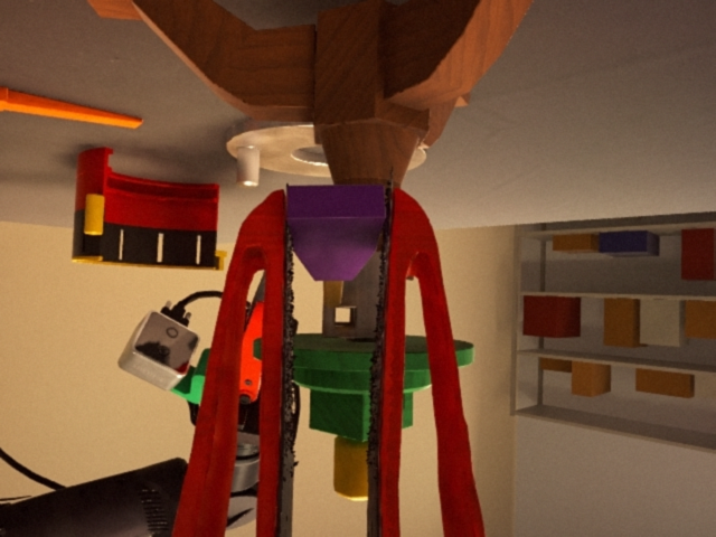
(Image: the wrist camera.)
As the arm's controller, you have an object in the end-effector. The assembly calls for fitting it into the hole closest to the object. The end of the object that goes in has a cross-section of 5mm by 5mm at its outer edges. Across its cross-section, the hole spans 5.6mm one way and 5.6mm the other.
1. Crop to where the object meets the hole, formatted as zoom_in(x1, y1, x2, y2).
zoom_in(260, 240, 380, 360)
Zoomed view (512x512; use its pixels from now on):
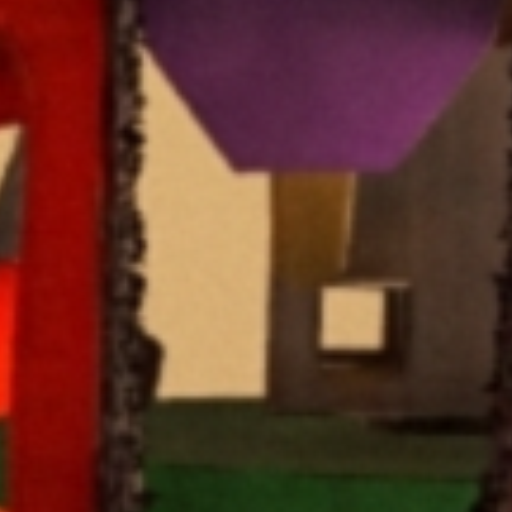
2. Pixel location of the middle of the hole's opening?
(361, 329)
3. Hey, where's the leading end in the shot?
(307, 257)
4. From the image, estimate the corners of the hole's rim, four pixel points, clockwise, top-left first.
(320, 285), (405, 288), (402, 374), (317, 371)
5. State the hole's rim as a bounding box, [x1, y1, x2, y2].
[317, 285, 405, 374]
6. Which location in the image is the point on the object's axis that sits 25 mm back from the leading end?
(311, 163)
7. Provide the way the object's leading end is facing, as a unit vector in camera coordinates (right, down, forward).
[-0.05, 0.28, 0.96]
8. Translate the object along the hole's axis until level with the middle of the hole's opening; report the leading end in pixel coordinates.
(307, 257)
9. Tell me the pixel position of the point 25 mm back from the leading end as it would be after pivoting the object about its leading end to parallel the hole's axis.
(314, 264)
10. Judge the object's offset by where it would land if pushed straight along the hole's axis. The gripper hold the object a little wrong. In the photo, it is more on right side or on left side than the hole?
Left side
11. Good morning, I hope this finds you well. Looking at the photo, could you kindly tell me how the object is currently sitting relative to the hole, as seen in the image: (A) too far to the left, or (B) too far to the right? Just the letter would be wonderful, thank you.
A
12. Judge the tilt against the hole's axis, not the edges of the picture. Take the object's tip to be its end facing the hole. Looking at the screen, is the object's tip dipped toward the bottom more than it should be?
Yes
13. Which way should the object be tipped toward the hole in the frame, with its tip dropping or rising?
rising
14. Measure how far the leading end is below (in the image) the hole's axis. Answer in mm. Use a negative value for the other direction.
-5.0
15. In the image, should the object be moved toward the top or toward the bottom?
Bottom
